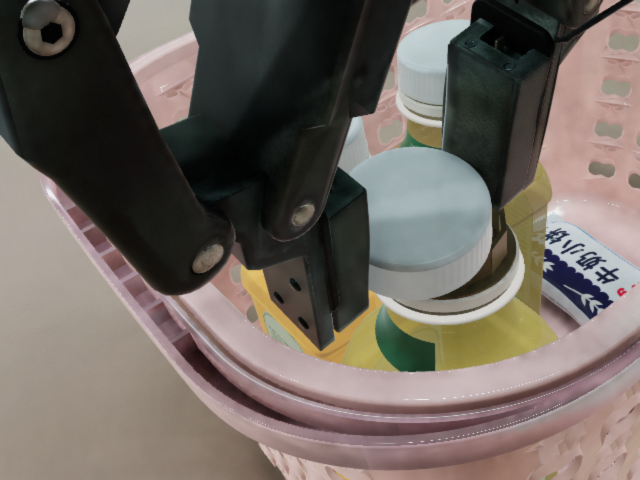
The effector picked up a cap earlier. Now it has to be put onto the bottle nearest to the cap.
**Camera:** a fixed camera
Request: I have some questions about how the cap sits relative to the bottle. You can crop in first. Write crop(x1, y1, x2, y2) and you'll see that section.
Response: crop(290, 30, 640, 380)
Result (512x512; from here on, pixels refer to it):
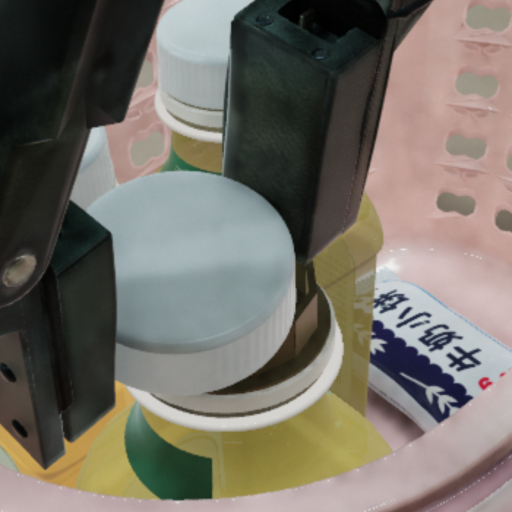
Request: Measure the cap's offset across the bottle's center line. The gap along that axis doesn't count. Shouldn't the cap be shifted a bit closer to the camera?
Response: No
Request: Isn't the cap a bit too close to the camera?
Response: Yes
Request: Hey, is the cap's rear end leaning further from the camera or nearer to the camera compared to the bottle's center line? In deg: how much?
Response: Nearer, 12°
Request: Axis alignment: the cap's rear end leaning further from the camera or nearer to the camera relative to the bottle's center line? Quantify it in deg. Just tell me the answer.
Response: Nearer, 12°
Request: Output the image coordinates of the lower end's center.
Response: (179,299)
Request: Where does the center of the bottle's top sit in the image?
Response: (222,281)
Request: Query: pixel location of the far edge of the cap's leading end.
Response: (173,214)
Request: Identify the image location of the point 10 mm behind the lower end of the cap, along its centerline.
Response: (176,263)
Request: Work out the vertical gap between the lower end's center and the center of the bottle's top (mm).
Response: 4.2 mm
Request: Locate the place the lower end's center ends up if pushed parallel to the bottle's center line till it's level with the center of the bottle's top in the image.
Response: (181,317)
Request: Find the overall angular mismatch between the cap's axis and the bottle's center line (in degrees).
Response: 12°
